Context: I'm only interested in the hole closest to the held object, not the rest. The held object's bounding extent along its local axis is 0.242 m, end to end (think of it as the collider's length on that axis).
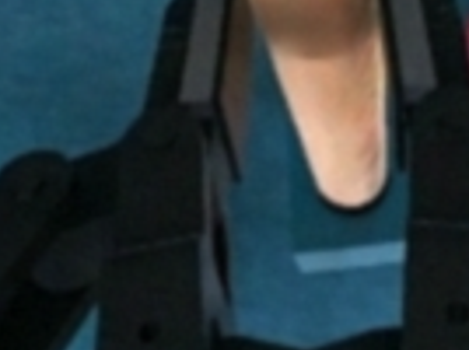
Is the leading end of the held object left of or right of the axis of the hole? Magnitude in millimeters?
0.1 mm right
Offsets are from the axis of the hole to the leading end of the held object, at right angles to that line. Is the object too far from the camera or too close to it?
Too close to the camera, by 3.1 mm.
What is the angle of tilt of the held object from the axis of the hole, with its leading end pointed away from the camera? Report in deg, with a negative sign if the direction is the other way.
8
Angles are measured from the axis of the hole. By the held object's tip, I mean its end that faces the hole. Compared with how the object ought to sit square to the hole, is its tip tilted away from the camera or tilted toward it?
Away from the camera
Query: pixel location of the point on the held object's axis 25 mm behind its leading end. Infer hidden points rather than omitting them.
(346, 150)
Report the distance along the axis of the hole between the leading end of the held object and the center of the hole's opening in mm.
Unclear from this far: about 0 to 22 mm. A closer look would settle it.
